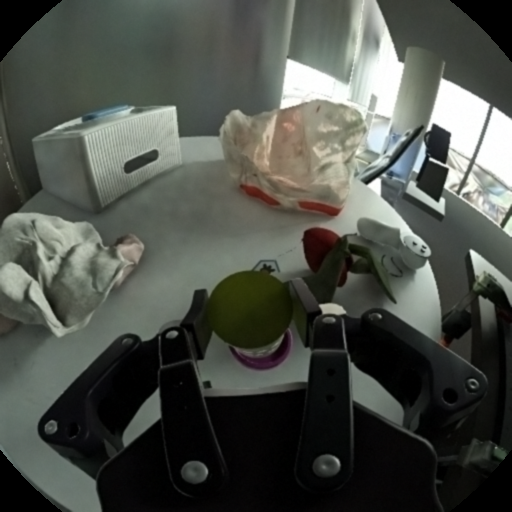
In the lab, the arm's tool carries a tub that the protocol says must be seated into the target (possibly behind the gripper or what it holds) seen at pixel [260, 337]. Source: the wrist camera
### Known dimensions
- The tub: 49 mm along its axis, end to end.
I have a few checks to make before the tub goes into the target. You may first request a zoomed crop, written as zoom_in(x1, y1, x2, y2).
zoom_in(170, 250, 310, 390)
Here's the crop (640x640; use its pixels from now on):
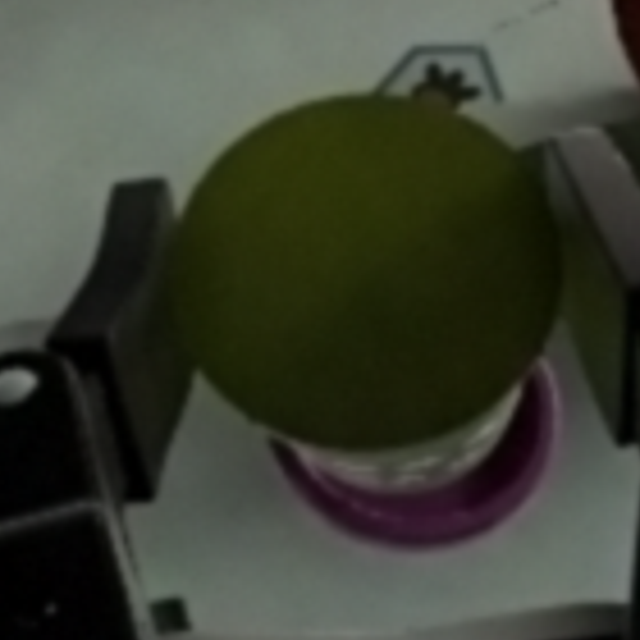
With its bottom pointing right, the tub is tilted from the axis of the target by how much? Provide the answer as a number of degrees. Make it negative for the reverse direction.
6
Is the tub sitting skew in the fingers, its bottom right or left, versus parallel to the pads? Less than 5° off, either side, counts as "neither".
neither
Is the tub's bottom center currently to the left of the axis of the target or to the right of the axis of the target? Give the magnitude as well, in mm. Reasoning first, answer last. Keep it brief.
Bottom at [397, 384], target at [413, 401]
Gap along the axis ≈ 6.9 mm
Pushed straight in, it lands at [393, 401]
Its miss has a component of 19.8 px left
Scale that way ≈ 6.03 px/mm
Offset = 19.8 / 6.03 = 3.3 mm
Answer: 3.3 mm left
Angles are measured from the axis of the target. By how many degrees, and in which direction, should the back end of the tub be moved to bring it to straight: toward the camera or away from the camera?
10°, away from the camera
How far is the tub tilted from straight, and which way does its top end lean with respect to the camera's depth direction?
10 degrees, top end toward the camera
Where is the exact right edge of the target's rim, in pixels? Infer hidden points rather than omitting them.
[537, 431]
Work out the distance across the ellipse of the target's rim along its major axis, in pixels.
254
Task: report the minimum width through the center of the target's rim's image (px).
223
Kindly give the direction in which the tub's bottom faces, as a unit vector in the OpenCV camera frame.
[0.04, 0.62, 0.79]
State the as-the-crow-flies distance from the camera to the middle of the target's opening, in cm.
17.1 cm
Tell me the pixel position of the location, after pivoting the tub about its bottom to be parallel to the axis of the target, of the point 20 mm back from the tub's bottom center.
[412, 323]
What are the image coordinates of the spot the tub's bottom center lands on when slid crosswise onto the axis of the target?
[419, 383]
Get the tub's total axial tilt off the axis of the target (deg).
12
